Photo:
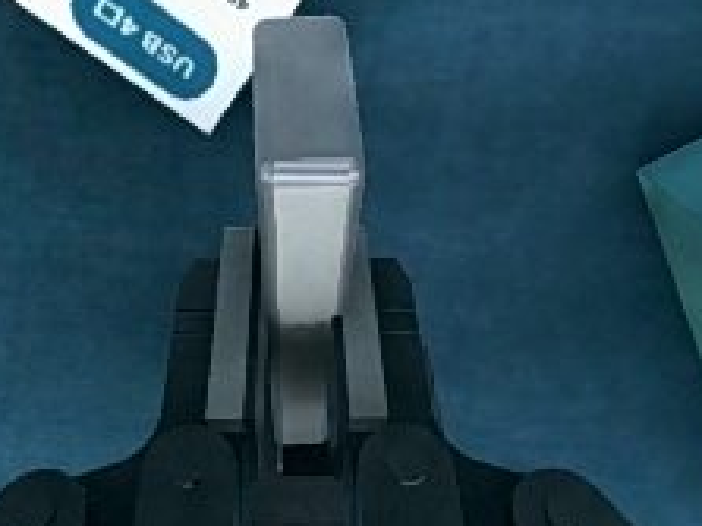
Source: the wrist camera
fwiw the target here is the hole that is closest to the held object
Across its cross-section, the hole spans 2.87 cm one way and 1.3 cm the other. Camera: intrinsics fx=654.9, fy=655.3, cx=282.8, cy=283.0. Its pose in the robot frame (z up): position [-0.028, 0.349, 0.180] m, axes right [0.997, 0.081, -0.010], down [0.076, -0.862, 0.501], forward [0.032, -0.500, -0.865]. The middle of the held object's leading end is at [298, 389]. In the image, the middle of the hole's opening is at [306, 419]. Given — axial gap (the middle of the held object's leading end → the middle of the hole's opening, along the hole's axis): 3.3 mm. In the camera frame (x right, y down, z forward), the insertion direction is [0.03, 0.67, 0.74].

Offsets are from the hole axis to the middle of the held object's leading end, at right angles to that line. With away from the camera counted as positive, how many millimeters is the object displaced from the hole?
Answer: 6.3 mm

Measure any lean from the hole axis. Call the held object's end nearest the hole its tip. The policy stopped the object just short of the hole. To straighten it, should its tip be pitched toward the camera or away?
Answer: Its tip should be pitched toward the camera.

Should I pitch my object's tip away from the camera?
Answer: No.

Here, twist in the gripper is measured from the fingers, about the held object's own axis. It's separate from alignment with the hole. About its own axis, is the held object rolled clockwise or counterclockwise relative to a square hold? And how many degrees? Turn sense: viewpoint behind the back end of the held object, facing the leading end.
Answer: Counterclockwise, 2 deg

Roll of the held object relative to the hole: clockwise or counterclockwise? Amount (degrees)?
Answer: Counterclockwise, 2 deg

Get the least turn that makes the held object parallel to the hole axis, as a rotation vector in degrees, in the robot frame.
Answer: [-11, -1, 1]

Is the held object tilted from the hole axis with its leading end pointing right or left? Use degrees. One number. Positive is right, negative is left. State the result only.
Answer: -1

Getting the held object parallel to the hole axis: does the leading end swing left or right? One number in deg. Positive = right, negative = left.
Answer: 1

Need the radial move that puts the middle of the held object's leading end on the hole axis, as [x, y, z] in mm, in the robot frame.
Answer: [2.0, -1.7, 6.0]

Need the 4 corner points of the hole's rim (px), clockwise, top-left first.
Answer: [279, 369], [330, 369], [336, 476], [278, 476]

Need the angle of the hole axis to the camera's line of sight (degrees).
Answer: 30 deg

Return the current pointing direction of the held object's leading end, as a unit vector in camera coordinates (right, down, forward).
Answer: [0.01, 0.52, 0.85]

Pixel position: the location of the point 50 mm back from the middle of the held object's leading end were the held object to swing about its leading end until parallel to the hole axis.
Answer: [295, 240]

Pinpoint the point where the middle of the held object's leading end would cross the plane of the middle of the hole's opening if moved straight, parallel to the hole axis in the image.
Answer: [298, 397]
